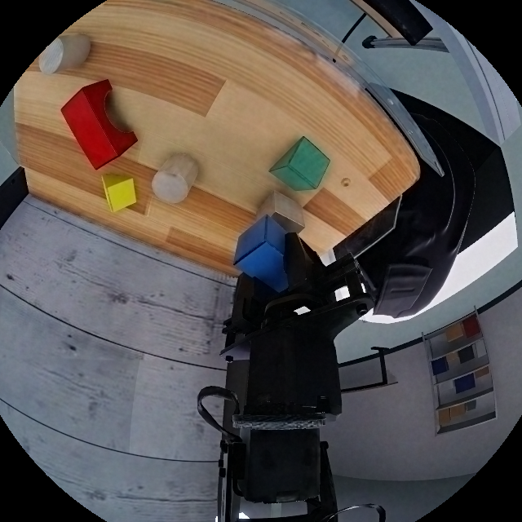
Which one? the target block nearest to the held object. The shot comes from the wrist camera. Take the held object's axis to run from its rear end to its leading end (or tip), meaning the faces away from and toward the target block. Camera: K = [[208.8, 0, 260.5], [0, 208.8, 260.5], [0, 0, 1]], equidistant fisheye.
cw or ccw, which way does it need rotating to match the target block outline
ccw

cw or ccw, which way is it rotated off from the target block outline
cw

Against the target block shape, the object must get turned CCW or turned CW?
CCW

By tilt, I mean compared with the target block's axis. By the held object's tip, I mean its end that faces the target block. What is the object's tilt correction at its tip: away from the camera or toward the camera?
The tip needs 8° toward the camera.
